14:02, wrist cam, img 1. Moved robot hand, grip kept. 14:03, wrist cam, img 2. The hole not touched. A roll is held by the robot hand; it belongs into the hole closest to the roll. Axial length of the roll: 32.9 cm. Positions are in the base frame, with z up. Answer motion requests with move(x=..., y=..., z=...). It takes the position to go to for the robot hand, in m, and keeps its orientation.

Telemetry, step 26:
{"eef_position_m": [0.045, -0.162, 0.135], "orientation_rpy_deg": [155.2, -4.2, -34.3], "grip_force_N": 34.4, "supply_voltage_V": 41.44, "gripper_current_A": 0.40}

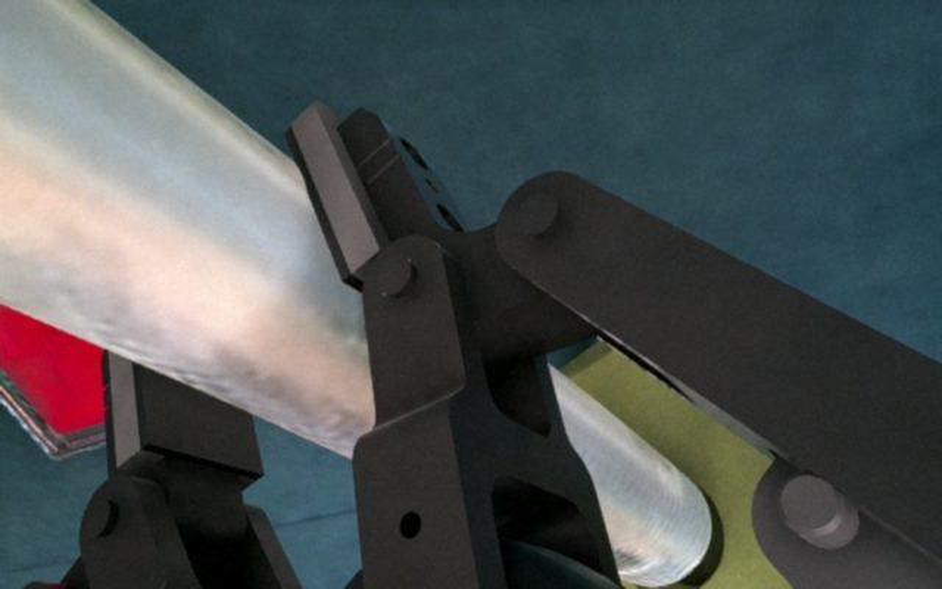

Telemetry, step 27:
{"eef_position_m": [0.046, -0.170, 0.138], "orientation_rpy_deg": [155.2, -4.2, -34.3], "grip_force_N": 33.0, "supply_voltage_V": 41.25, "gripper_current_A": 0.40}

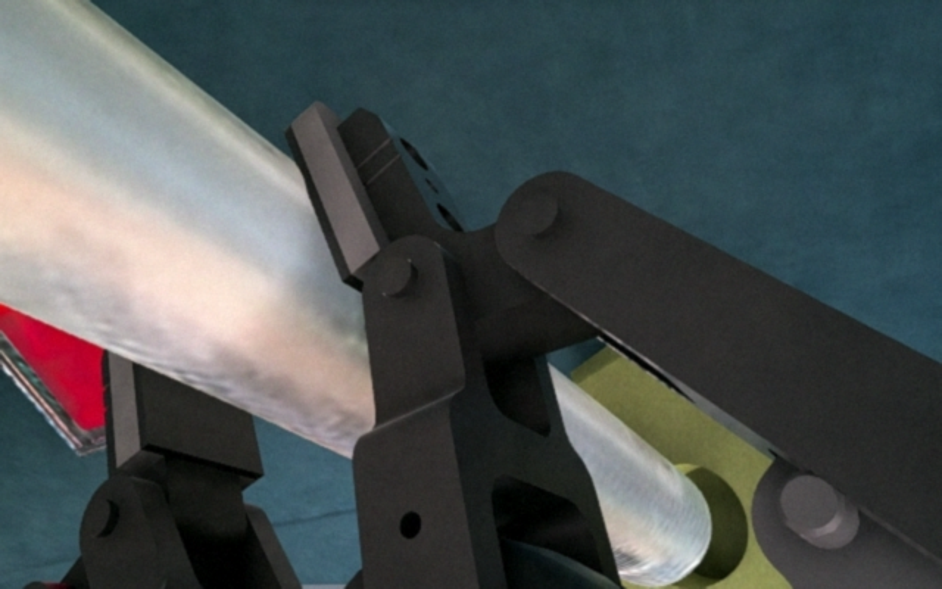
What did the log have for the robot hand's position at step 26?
[0.045, -0.162, 0.135]
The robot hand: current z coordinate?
0.138
